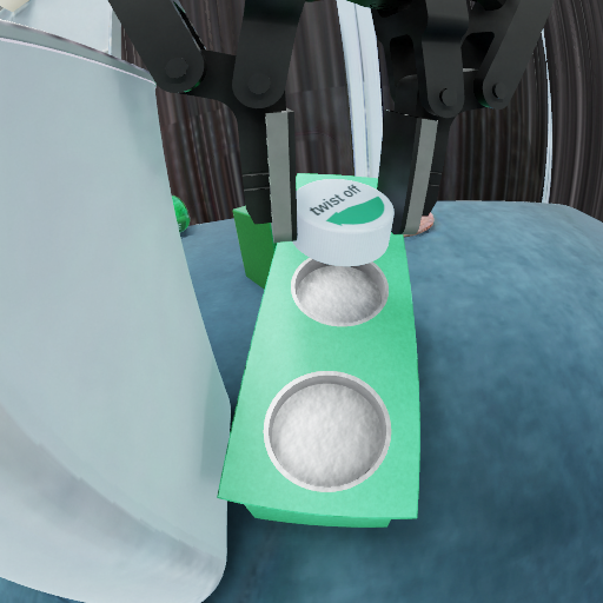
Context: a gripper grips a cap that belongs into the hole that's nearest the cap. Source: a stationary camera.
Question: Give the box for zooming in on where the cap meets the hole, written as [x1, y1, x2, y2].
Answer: [230, 170, 410, 350]
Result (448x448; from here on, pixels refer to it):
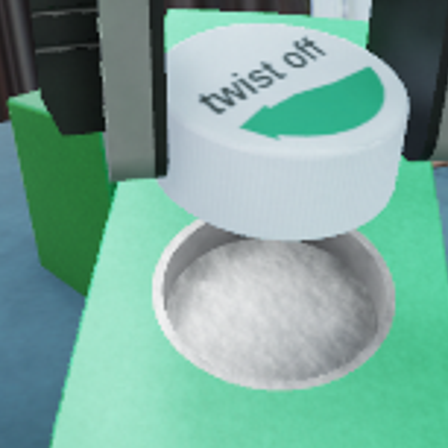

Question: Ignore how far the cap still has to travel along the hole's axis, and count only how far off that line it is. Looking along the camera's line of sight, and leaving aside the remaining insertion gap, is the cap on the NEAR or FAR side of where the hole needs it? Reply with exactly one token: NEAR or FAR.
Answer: FAR

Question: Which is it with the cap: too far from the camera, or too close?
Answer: Too far from the camera, 3.3 mm.

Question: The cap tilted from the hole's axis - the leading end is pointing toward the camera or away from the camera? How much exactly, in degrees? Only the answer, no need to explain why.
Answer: Toward, 4.0°

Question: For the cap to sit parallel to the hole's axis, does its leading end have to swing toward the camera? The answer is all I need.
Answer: No
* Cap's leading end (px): (273, 157)
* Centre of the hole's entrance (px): (274, 286)
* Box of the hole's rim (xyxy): [162, 207, 386, 381]
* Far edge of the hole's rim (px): (280, 207)
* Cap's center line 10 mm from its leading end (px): (281, 94)

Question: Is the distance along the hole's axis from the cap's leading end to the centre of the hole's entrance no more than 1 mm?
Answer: No
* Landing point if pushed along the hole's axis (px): (266, 269)
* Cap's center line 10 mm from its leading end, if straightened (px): (277, 96)
